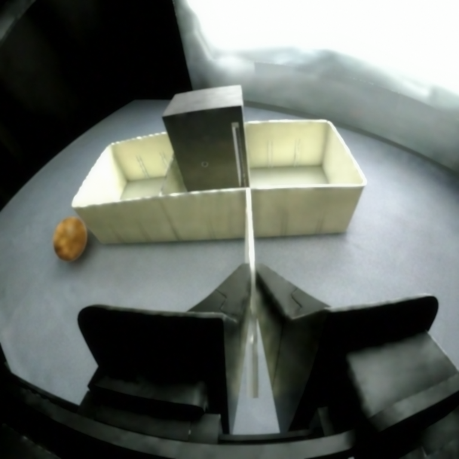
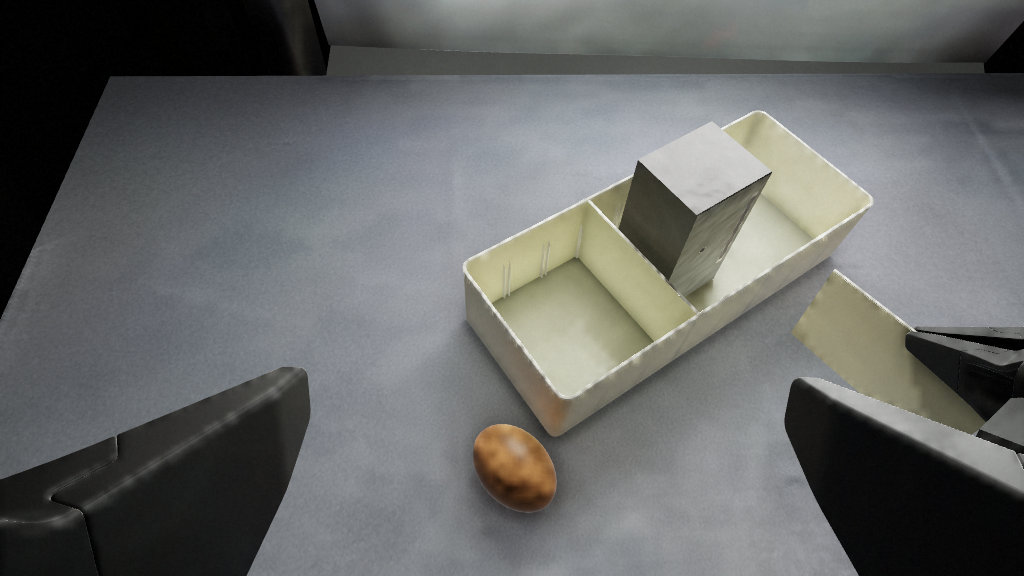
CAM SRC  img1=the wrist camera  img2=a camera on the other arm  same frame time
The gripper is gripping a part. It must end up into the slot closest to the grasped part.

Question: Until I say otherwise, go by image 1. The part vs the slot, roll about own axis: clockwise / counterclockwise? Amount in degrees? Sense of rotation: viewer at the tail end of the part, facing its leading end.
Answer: Clockwise, 5°
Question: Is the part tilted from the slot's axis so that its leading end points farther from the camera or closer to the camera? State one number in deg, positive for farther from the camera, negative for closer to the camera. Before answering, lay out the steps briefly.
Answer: Leading end at (247,225)
50 mm back along its center line: (249,288)
If it were straight, that would be at (248,291)
The difference has a component of 2.6 px closer to the camera
At about 0.63 px/mm, that's 2.6 / 0.63 = 4.1 mm
Its tail end leans asin(4.1 / 50) = 5° that way, so its leading end points farther from the camera
=> 5
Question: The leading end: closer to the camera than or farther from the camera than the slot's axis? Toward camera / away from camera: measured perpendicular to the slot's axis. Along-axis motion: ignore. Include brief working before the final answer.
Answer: Image 1: leading end at (247,225), slot at (239,160)
Image 2: leading end at (811,302), slot at (735,229)
Let g be the gap along the axis, d the offset away from image 1's camera, and s the offset to the right in image 1
s ≈ 4.5 mm
In image 1 it looks 45.6 mm out along the axis: 0.59 g + 0.81 d - 0.01 s = 45.6
In image 2 it looks 68.0 mm out along the axis: 0.96 g + 0.2 d + 0.19 s = 68.0
Solving: g = 68.6 mm, d = 6.4 mm
=> Farther
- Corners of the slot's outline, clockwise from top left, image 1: (232,127), (238,126), (245,188), (240,189)
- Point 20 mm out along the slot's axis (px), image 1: (239,174)
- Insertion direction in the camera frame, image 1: [0.02, -0.80, 0.60]
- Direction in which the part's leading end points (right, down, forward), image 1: [0.02, -0.75, 0.67]
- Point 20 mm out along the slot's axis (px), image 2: (757,249)
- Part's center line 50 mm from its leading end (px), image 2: (877,356)
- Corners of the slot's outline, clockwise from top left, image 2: (751,198), (756,194), (722,257), (717,260)
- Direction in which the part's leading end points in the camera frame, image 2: [-0.57, -0.65, 0.50]
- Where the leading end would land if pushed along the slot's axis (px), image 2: (736,233)
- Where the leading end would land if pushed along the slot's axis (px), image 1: (244,166)
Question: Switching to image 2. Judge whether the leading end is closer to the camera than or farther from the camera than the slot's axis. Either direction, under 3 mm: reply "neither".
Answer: Farther
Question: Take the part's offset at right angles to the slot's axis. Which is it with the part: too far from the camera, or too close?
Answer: Too far from the camera, 8.0 mm.
